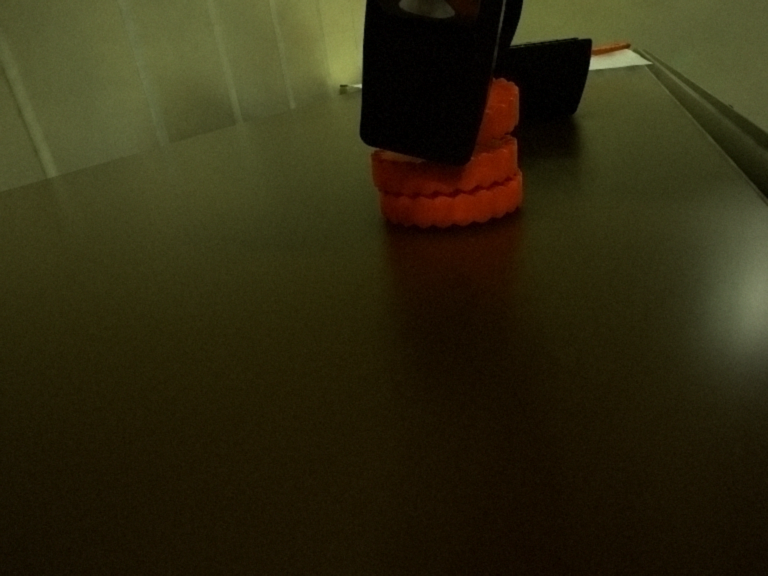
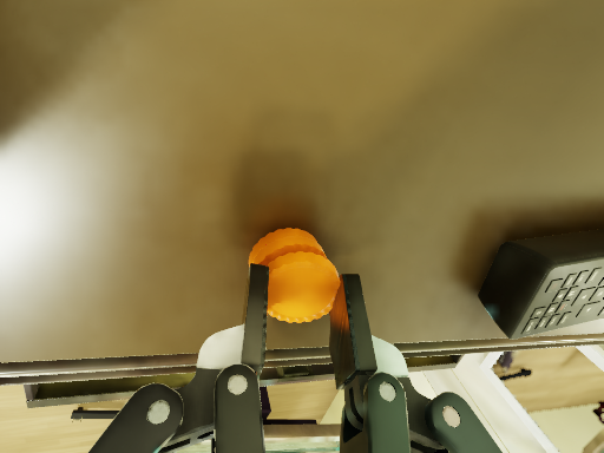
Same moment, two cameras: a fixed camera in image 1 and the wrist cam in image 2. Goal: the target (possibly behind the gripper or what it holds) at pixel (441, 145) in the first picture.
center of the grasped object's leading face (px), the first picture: [443, 127]
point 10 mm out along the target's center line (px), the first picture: [438, 97]
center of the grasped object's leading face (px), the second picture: [299, 282]
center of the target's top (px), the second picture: [292, 276]
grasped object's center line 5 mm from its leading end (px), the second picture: [300, 291]
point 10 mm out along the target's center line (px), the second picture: [298, 293]
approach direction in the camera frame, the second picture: [-0.26, -0.53, 0.81]
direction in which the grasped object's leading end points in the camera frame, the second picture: [-0.09, -0.54, 0.84]
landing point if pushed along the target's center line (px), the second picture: [296, 277]
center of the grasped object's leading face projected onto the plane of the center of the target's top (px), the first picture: [444, 143]

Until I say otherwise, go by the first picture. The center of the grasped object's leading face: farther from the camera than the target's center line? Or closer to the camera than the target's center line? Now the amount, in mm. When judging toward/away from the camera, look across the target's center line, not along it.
1.8 mm farther

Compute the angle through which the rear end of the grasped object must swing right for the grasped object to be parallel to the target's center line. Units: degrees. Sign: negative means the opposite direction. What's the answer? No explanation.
0.7

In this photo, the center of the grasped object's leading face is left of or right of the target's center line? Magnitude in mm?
0.6 mm right

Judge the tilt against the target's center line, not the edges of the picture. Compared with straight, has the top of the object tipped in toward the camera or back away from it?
It has tipped 10.2 degrees in toward the camera.

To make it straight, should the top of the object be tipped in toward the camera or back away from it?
It should be tipped 10.2 degrees back away from the camera.

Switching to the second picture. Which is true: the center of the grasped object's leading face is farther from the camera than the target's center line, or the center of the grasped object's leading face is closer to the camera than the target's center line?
farther

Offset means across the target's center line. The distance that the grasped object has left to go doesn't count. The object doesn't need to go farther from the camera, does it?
No, it doesn't.
